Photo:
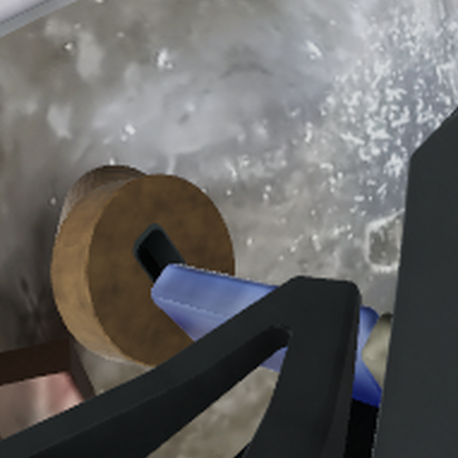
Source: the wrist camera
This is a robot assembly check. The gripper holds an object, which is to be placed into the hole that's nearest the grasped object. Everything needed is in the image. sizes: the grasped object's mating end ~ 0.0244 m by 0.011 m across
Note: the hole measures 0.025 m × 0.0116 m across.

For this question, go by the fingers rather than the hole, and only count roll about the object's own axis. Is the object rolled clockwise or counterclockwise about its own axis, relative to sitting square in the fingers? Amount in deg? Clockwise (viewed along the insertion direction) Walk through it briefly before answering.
Across its leading end, its midline runs from (171, 320) to (193, 287)
Square in the fingers, that would run from (169, 318) to (194, 289)
So it's rolled about 8° counterclockwise
So: Counterclockwise, 8°
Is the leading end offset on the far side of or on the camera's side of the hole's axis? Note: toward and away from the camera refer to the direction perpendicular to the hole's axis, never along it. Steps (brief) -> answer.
Leading end at (182, 304), hole at (168, 270)
Gap along the axis ≈ 20.2 mm
Pushed straight in, it lands at (134, 301)
Its miss has a component of 33.6 px towards the camera
Scale that way ≈ 2.78 px/mm
Offset = 33.6 / 2.78 = 12.1 mm
So: Camera's side
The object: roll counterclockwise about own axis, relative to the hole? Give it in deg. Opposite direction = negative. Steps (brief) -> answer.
Across its leading end, its midline runs from (171, 320) to (193, 287)
Matched to the hole, that would run from (169, 318) to (195, 290)
So it's rolled about 11° counterclockwise
So: 11
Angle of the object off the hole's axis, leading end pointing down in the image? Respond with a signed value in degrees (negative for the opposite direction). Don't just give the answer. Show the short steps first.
Leading end at (182, 304)
50 mm back along its center line: (344, 352)
If it were straight, that would be at (350, 313)
The difference has a component of 39.4 px down in the image
At about 5.09 px/mm, that's 39.4 / 5.09 = 7.7 mm
Its back end leans asin(7.7 / 50) = 9° that way, so its leading end points up in the image
So: -9
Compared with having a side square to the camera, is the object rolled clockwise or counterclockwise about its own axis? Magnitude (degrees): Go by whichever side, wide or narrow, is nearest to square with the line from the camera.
Clockwise, 23°
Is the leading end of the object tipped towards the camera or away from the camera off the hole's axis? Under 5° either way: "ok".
ok
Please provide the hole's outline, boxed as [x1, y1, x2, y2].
[137, 230, 197, 310]
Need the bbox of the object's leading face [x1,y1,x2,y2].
[147, 264, 213, 340]
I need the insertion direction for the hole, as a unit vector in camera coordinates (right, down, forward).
[-0.71, -0.07, 0.70]
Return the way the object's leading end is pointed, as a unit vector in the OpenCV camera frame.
[-0.68, -0.22, 0.69]
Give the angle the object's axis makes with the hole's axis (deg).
9°
